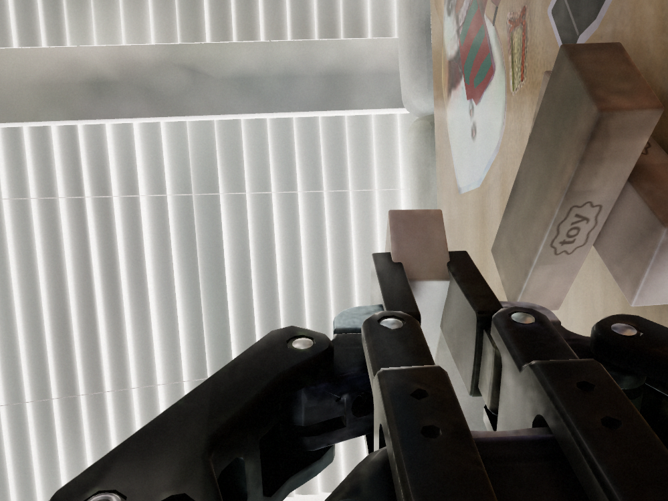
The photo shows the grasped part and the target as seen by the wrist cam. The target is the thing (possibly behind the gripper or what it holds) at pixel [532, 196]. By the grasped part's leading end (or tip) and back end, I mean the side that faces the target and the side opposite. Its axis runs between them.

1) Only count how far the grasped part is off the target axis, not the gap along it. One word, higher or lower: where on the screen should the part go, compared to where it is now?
higher

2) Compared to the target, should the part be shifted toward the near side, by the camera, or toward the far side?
Toward the near side, 31 mm.

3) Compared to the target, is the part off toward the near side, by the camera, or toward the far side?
Toward the far side, 31 mm.

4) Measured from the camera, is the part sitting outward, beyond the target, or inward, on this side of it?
Outward

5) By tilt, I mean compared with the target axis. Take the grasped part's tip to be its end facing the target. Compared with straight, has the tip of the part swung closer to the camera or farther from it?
closer

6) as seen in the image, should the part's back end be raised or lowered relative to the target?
it should be lowered.
